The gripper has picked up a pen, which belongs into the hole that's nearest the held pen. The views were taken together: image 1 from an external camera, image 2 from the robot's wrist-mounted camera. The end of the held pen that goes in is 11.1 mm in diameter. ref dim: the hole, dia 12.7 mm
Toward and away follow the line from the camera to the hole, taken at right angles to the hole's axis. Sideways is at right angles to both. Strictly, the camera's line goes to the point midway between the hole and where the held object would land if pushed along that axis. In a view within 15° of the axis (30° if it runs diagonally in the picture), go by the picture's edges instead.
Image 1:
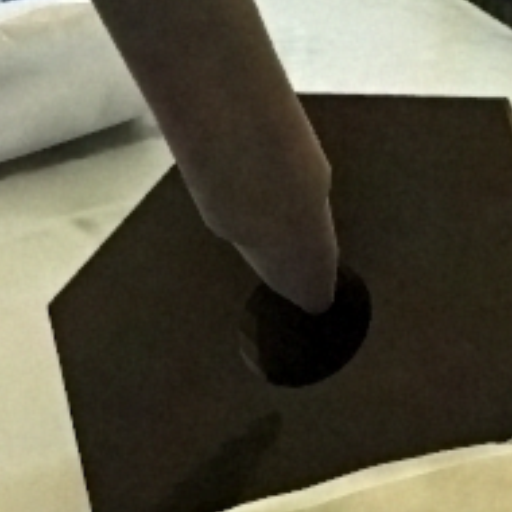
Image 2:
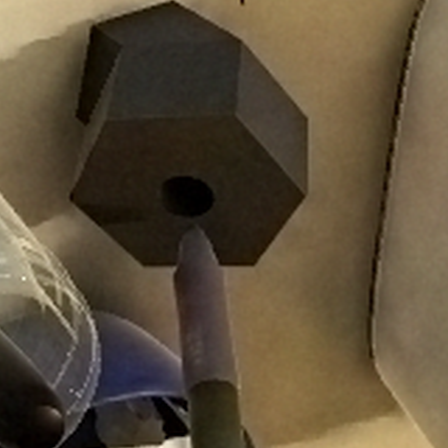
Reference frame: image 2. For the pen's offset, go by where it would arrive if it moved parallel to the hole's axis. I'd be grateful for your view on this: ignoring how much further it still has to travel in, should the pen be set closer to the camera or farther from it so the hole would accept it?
closer
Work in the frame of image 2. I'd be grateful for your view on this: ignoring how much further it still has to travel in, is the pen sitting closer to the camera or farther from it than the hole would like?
farther
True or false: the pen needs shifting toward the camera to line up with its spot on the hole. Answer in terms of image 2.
True
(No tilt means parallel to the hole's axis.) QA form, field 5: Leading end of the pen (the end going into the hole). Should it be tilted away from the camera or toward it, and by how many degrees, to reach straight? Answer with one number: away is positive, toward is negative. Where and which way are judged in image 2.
-3°
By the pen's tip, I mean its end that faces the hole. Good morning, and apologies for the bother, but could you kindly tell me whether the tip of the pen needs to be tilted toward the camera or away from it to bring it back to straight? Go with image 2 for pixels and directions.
Toward
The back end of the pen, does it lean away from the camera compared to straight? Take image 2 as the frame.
No
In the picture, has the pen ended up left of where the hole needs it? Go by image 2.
No
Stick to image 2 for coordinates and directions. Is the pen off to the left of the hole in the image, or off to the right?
It's off to the right.
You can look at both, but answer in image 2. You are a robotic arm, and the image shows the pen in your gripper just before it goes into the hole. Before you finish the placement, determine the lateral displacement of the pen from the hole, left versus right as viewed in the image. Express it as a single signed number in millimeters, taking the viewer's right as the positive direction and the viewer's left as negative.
+2.3 mm
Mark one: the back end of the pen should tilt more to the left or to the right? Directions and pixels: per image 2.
left
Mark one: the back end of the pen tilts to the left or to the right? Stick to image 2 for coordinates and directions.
right
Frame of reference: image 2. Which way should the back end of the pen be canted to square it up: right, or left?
It should be canted left.
